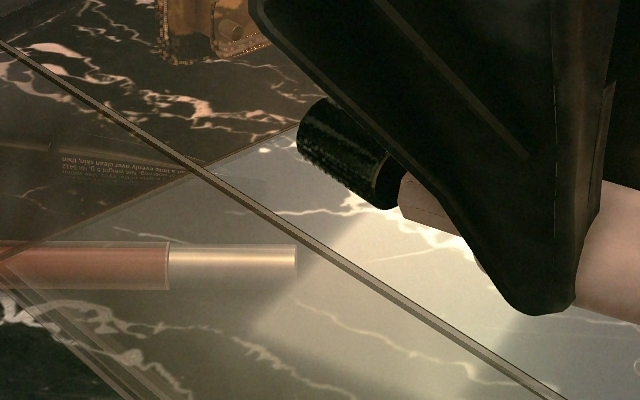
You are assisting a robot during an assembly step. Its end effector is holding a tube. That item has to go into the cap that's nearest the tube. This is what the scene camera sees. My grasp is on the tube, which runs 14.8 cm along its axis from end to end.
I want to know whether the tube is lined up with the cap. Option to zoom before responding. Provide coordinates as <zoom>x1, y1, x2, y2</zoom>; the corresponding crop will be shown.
<zoom>340, 150, 460, 270</zoom>
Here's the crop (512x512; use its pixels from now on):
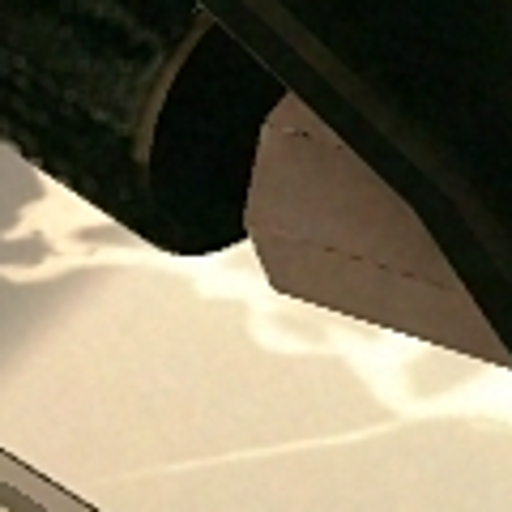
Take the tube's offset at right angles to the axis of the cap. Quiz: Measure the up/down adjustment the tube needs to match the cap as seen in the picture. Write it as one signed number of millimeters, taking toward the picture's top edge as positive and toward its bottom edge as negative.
+1 mm
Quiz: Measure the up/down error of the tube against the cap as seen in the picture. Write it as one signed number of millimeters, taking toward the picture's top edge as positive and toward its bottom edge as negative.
-1 mm
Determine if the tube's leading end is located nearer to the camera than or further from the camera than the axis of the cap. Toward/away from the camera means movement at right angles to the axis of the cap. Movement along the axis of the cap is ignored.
further
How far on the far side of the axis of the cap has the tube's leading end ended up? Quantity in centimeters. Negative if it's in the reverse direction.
0.1
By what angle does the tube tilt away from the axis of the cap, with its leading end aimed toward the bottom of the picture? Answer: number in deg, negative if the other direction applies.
12
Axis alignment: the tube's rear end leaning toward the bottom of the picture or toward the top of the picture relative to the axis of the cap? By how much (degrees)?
12° up
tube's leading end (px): (326, 172)
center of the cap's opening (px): (252, 106)
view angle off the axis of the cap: 56°
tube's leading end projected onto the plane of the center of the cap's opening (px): (255, 129)
